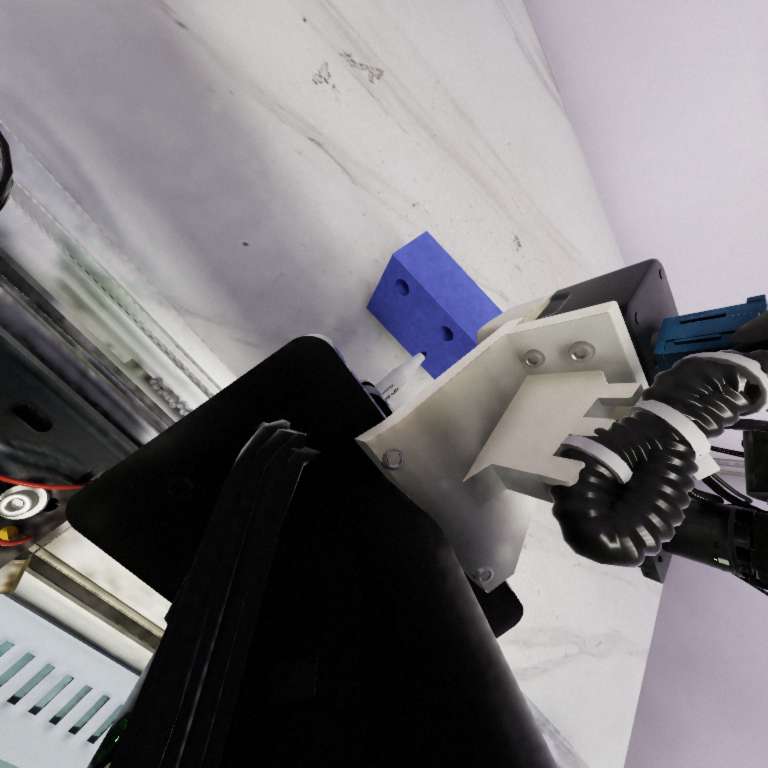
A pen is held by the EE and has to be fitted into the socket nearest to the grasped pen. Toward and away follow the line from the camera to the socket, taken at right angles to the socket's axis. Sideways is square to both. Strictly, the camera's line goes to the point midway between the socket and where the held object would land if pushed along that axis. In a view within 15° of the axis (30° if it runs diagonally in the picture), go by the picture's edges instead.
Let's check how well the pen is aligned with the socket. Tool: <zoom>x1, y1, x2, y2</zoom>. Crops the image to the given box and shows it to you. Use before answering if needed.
<zoom>370, 310, 480, 420</zoom>
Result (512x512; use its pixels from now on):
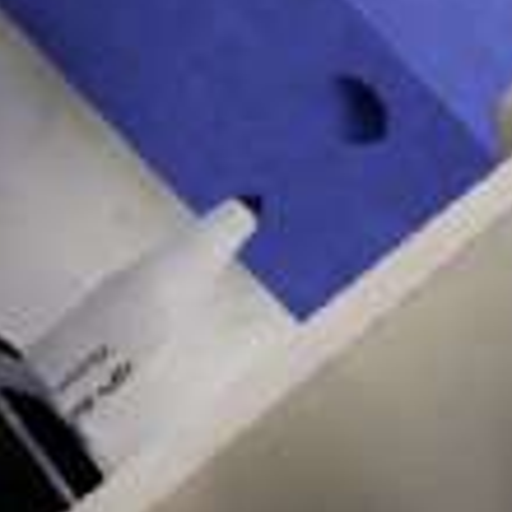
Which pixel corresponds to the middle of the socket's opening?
(350, 109)
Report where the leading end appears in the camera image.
(263, 194)
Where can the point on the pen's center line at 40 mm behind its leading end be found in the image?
(72, 364)
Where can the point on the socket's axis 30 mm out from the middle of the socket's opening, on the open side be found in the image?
(236, 224)
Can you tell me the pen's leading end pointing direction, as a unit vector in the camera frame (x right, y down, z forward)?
[0.71, -0.63, 0.32]
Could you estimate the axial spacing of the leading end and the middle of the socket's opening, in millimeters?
21.4 mm
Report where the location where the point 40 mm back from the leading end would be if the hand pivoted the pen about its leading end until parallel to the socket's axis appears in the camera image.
(91, 366)
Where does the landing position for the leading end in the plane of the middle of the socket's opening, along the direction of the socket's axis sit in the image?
(342, 115)
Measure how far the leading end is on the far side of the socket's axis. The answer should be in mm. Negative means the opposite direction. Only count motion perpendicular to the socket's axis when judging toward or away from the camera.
+2.1
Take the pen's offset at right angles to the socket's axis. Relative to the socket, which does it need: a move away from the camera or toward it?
toward
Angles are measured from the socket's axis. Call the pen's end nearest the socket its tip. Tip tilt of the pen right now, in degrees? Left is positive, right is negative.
-3°
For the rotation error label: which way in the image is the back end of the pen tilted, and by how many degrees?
Left, 3°
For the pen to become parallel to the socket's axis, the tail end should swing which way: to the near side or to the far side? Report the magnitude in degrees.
near side, 7 deg
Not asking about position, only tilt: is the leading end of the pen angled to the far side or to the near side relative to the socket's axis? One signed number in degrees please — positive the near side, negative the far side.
+7
